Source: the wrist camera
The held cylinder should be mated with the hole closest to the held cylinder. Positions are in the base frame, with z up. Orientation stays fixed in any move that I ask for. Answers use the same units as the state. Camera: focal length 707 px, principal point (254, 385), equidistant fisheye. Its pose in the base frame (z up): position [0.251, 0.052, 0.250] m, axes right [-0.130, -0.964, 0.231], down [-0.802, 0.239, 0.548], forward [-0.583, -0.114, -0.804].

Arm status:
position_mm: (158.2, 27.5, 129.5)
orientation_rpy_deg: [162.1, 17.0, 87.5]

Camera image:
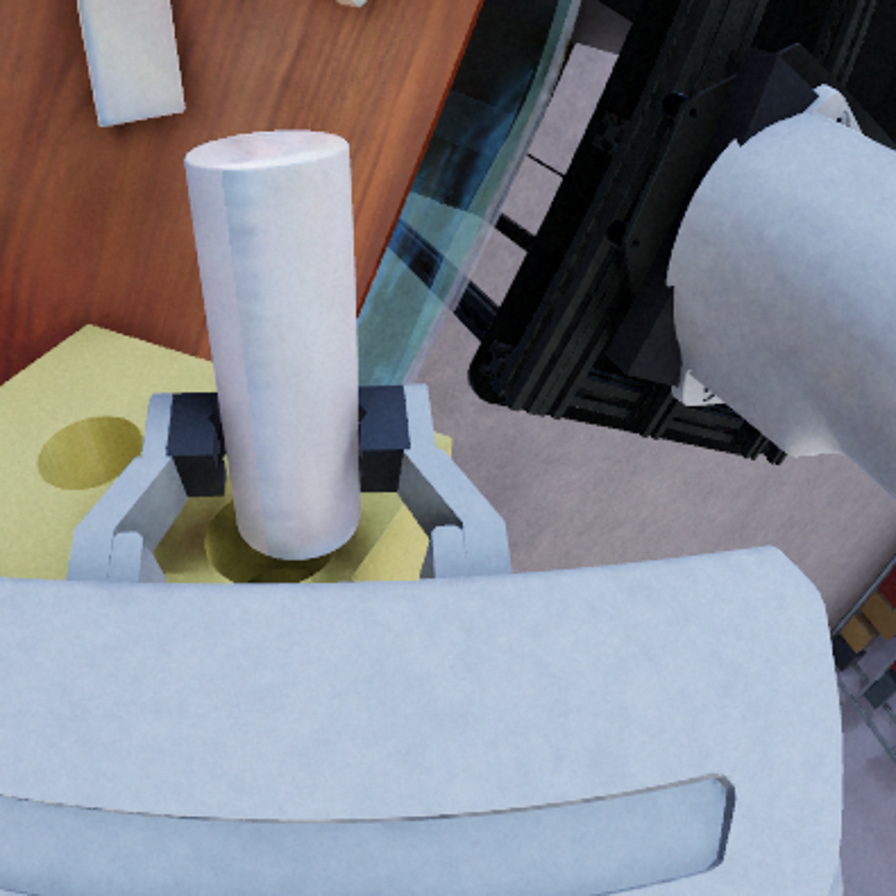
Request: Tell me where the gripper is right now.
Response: (158.2, 27.5, 129.5)
